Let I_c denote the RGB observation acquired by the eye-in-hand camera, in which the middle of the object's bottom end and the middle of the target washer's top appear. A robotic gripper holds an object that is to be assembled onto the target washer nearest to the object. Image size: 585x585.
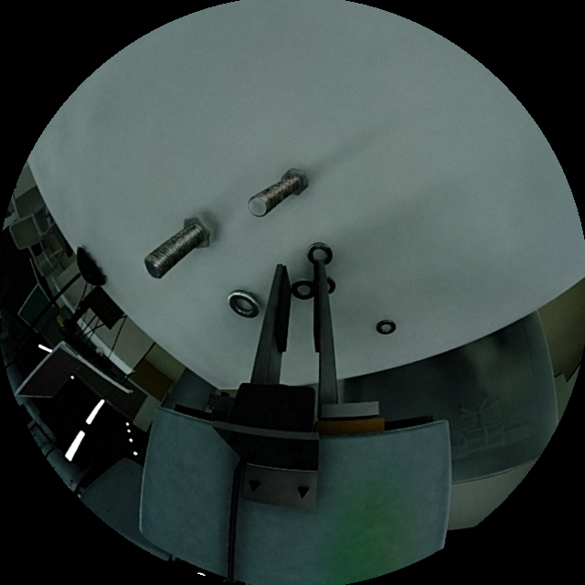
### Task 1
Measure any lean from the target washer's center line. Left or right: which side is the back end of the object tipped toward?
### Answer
Right
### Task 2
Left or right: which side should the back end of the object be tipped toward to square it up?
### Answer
Left
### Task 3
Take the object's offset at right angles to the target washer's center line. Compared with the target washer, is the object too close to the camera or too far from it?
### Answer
Too close
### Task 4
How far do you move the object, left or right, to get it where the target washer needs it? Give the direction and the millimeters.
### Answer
14 mm right
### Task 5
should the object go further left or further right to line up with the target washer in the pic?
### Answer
further right
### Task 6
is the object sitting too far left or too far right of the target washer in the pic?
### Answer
too far left
